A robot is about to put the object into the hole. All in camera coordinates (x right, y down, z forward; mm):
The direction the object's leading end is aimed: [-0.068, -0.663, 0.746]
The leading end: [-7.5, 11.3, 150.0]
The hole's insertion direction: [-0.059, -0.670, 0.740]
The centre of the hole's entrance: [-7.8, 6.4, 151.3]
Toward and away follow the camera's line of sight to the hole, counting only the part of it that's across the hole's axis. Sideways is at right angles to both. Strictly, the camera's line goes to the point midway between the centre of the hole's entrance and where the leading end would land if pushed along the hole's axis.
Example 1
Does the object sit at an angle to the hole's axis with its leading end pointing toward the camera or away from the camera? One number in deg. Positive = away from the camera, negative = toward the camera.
1
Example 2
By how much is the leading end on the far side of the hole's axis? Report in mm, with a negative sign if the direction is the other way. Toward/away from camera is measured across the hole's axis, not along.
2.7
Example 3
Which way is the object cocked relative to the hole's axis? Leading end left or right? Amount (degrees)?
Left, 1 degree
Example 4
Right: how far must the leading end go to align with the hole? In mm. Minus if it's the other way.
-0.1
